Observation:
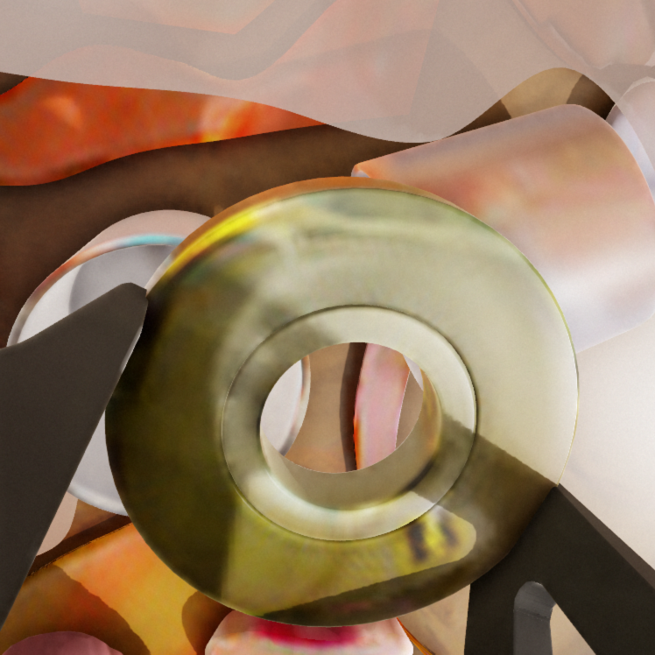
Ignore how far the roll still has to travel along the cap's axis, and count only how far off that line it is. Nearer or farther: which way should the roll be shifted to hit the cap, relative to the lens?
Farther
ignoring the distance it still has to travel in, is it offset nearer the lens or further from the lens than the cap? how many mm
nearer the lens, 0.6 mm
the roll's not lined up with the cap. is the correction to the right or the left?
to the left
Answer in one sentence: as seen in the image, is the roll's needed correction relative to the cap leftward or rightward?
Its needed correction is leftward.
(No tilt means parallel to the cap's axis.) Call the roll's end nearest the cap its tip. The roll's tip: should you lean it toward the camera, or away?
away
